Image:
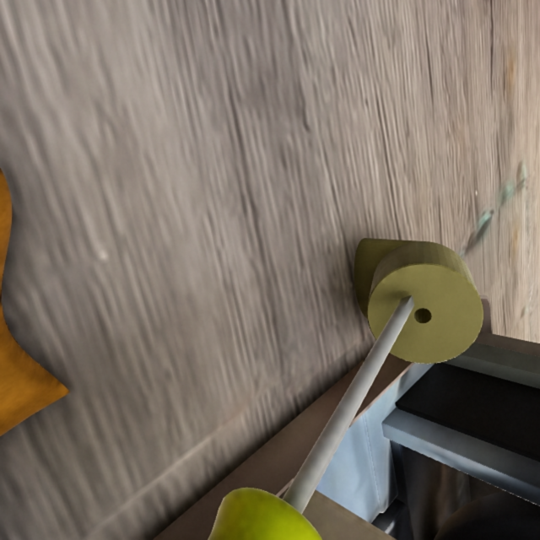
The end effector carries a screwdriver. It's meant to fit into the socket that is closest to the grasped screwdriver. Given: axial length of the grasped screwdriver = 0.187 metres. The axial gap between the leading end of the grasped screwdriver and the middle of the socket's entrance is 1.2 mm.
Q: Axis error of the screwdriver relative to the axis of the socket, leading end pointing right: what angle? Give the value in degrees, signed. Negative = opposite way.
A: 15
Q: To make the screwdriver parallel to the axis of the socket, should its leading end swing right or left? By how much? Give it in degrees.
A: Left, 15°
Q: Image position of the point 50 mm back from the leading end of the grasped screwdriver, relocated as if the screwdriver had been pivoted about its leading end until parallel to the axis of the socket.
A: [411, 367]
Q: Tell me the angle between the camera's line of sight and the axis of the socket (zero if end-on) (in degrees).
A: 24°
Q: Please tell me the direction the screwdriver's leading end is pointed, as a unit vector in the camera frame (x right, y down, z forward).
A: [0.51, -0.43, 0.74]
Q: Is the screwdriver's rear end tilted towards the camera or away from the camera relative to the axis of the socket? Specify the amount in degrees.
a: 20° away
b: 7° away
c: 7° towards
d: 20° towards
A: b
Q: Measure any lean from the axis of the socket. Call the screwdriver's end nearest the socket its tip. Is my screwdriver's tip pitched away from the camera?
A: No.
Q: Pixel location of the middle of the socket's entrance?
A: [422, 315]
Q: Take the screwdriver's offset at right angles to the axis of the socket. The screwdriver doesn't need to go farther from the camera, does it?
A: Yes, it does.
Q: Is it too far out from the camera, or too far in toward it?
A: Too far in toward the camera, 8.3 mm.
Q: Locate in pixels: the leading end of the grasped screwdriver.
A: [411, 296]
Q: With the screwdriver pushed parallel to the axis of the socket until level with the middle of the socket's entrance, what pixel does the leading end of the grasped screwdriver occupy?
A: [410, 295]
